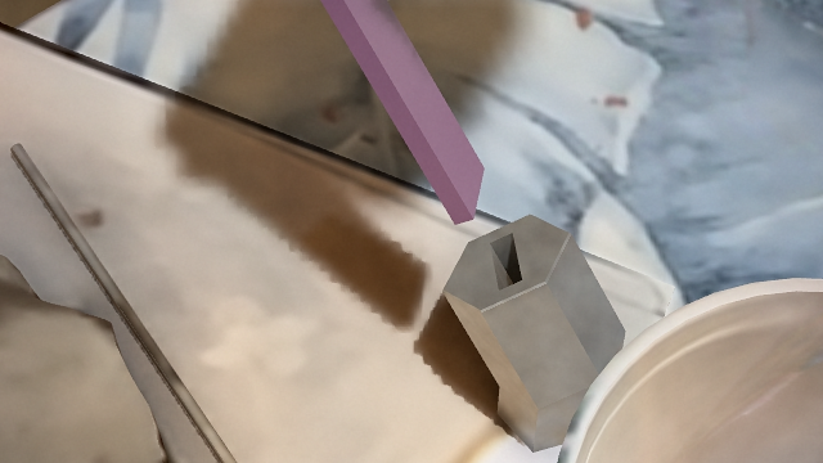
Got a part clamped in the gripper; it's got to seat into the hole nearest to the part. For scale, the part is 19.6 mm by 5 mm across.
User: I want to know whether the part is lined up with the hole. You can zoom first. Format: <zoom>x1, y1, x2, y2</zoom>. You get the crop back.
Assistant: <zoom>260, 0, 720, 460</zoom>
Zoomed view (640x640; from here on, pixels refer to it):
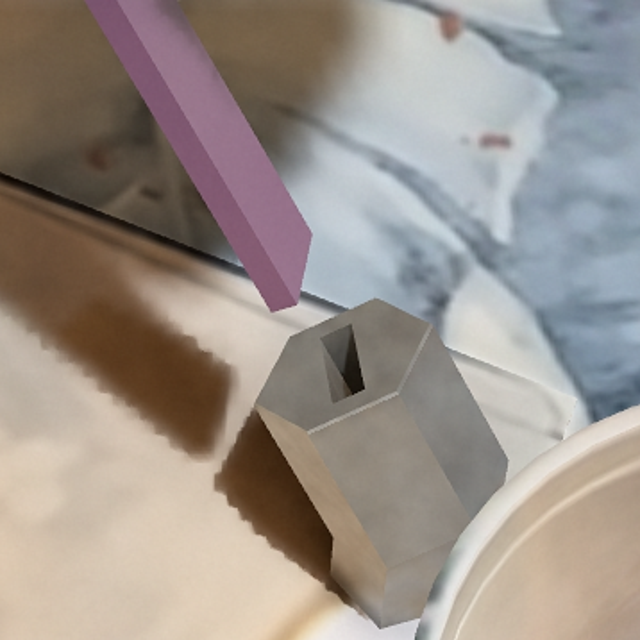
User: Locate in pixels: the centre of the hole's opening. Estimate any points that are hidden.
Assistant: (342,363)
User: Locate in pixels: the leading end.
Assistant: (292,273)
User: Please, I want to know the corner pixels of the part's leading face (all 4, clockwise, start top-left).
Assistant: (286,241), (312,233), (297,305), (271,312)
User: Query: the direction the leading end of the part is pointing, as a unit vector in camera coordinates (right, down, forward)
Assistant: [0.44, 0.73, 0.52]
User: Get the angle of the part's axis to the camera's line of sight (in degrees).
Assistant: 59°
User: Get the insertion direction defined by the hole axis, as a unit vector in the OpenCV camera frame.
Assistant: [0.44, 0.73, 0.53]
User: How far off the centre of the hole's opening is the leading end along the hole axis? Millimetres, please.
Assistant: 26.4 mm
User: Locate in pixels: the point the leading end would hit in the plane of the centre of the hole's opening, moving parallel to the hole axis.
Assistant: (356,383)
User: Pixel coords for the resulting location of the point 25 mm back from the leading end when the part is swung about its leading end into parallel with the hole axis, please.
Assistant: (228,163)
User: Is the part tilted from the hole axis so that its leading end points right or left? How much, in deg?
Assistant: 0°
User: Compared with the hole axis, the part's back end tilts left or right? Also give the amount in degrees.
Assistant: 0°
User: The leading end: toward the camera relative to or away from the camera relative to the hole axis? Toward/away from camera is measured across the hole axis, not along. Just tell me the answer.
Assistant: toward
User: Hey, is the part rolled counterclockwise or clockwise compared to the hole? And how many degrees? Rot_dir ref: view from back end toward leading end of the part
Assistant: clockwise, 15°
